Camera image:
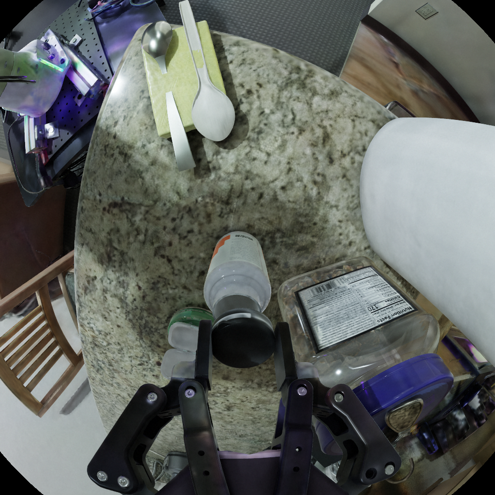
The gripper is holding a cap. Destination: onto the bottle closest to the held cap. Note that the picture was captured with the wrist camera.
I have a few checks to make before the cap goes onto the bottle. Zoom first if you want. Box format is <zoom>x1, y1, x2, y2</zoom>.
<zoom>180, 260, 280, 360</zoom>
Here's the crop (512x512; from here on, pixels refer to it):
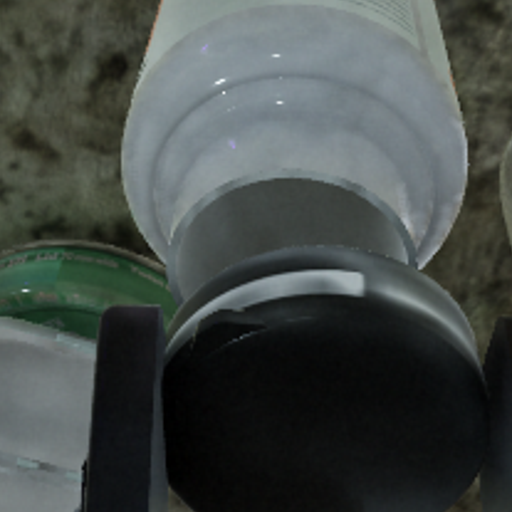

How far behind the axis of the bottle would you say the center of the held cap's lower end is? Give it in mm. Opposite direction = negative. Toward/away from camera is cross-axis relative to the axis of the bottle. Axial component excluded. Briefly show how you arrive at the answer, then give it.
Leading end at [319, 373], bottle at [291, 274]
Gap along the axis ≈ 6.9 mm
Pushed straight on, it lands at [318, 338]
Its miss has a component of 64.1 px away from the viewer
Scale that way ≈ 5.93 px/mm
Offset = 64.1 / 5.93 = 10.8 mm
Answer: +10.8

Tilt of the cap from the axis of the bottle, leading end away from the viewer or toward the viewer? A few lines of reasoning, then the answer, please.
If it were straight, the cap would be seen about 43° from end-on
It's seen about 39° from end-on
Its back end leans 43 - 39 = 4° toward the viewer, so its leading end points away from the viewer
Answer: away

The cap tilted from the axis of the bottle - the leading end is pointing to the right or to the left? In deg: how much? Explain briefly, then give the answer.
Leading end at [319, 373]
10 mm back along its center line: [320, 425]
If it were straight, that would be at [319, 429]
The difference has a component of 1.0 px to the right
At about 8.45 px/mm, that's 1.0 / 8.45 = 0.1 mm
Its back end leans asin(0.1 / 10) = 1° that way, so its leading end points to the left
Answer: left, 1 deg

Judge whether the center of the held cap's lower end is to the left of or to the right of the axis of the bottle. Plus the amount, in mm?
right, 3.5 mm

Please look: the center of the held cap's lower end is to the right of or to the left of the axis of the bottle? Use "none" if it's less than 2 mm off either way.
right
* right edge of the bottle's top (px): [418, 274]
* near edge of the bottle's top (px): [291, 168]
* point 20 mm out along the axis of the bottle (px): [289, 382]
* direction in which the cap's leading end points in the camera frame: [-0.04, -0.30, 0.95]
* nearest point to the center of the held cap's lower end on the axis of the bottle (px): [291, 308]
